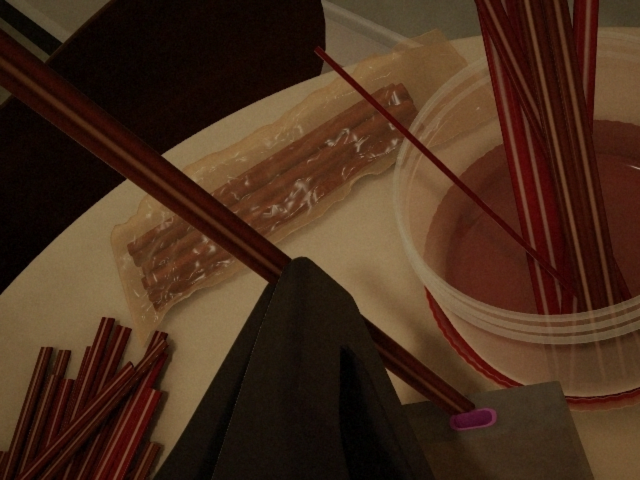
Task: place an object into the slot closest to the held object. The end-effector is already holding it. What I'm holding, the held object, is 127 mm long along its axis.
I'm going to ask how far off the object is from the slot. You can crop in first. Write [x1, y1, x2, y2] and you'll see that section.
[350, 270, 520, 440]
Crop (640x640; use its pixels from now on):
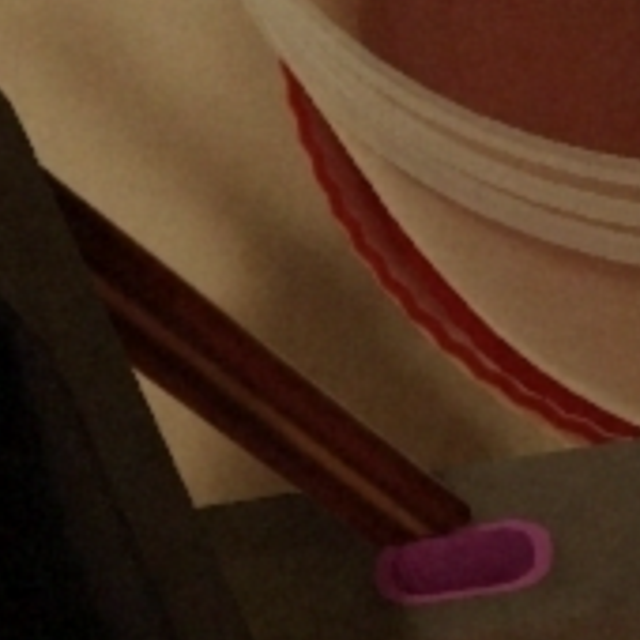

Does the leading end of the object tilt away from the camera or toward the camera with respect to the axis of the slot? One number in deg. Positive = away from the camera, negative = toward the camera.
6

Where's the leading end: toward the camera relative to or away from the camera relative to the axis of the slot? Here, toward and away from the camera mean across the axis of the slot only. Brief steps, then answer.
Leading end at (419, 524), slot at (462, 561)
Gap along the axis ≈ 1.2 mm
Pushed straight in, it lands at (426, 536)
Its miss has a component of 39.3 px away from the camera
Scale that way ≈ 15.57 px/mm
Offset = 39.3 / 15.57 = 2.5 mm
=> away

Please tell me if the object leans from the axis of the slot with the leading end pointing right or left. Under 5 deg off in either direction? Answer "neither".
right

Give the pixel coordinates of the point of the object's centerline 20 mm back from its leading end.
(238, 385)

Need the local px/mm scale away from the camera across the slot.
15.8

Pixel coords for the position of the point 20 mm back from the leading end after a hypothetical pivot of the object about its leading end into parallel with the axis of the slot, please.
(305, 303)
